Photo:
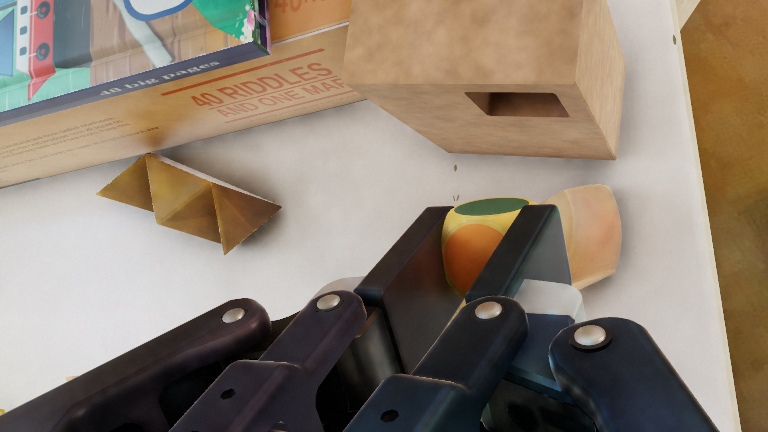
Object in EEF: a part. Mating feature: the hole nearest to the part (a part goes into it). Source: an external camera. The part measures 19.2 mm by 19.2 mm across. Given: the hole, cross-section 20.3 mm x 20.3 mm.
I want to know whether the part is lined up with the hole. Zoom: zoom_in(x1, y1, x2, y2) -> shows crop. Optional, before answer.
zoom_in(360, 30, 640, 310)
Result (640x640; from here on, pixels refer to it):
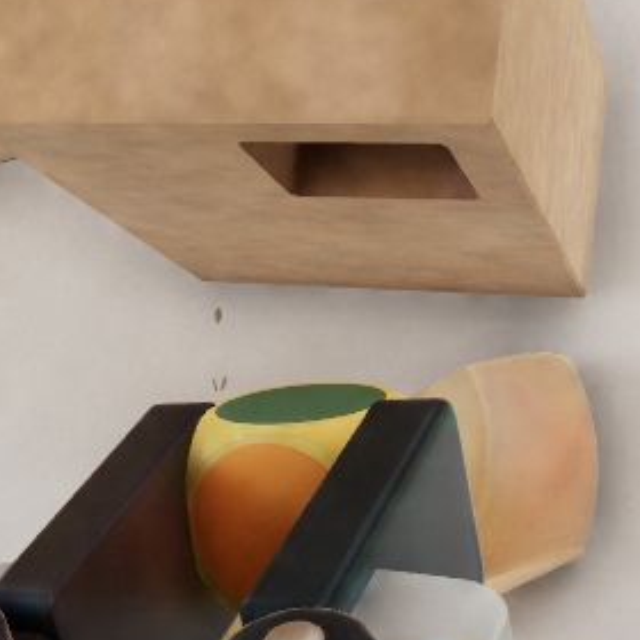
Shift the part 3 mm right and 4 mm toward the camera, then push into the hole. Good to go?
Not yet. That move goes the wrong way. Swing the part's rear end 12° left and 20° toward the camera, pivoting on its leading end. Twist it 5° clockwise, as seen from its rear end. Move the part 3 mm right and 4 mm away from the camera. Then guide it straight in.
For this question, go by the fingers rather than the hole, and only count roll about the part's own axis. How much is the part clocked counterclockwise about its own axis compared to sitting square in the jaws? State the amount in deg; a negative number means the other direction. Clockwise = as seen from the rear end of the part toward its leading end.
-1
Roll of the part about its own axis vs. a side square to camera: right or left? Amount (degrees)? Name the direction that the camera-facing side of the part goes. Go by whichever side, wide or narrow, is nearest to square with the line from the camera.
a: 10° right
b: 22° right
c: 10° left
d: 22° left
d
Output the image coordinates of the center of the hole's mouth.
(362, 171)
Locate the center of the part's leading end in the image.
(299, 402)
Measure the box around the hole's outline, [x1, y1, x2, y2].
[234, 141, 482, 200]
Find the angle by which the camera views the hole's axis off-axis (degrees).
75
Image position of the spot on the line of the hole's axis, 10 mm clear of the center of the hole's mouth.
(351, 270)
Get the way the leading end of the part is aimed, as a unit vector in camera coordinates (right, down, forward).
[-0.13, -0.97, -0.22]
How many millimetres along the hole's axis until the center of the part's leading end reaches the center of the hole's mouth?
24 mm
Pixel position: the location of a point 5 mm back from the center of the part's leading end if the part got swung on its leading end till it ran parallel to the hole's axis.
(293, 453)
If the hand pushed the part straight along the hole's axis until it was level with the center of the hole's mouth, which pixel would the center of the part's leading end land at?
(328, 158)
